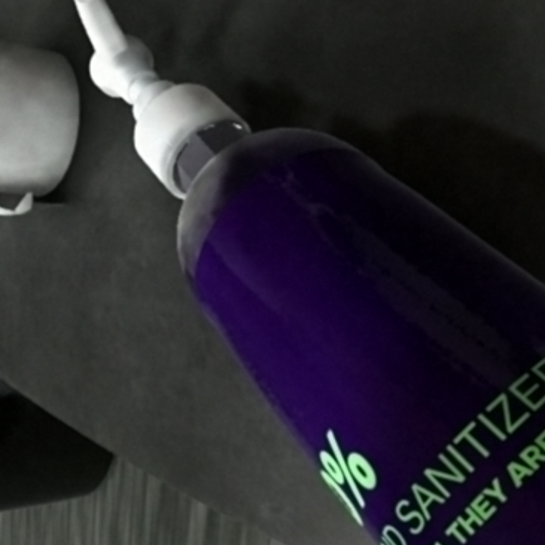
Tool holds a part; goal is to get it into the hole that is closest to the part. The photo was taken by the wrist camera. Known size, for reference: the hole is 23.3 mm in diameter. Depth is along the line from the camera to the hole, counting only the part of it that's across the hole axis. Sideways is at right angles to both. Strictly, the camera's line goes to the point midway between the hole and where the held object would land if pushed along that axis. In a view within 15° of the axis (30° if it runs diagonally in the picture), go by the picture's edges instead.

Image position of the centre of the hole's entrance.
(210, 160)
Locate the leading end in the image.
(216, 160)
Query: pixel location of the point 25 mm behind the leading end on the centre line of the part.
(264, 211)
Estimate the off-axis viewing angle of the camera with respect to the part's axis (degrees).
39.4
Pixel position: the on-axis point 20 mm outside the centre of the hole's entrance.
(254, 204)
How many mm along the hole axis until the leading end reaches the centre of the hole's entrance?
6 mm
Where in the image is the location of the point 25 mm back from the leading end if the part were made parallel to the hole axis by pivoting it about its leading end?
(275, 219)
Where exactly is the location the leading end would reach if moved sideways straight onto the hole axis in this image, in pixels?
(223, 172)
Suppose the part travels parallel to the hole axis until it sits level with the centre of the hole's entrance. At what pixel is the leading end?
(203, 147)
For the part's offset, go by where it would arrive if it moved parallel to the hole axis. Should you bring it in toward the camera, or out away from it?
Out away from it
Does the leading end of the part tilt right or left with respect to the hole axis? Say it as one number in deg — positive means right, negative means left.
1.0
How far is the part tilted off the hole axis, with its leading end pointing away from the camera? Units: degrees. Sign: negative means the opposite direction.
11.3
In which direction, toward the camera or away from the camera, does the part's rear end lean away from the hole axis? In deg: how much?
11.3 degrees toward
